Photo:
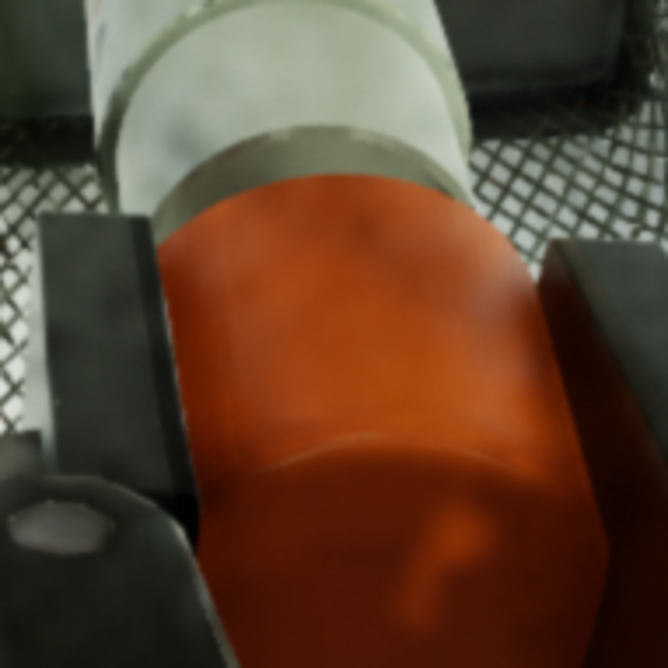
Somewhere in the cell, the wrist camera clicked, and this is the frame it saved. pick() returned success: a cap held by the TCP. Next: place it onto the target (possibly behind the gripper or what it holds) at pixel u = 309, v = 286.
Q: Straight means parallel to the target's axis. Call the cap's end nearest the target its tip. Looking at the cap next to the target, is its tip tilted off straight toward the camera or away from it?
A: Its tip is tilted off toward the camera.
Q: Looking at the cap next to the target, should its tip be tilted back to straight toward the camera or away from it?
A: Its tip should be tilted back away from the camera.
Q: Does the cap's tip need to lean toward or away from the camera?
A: It needs to lean away from the camera.
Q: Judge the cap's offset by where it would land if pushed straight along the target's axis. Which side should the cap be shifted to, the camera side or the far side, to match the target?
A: The far side, 2 mm.
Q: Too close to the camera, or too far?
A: Too close.
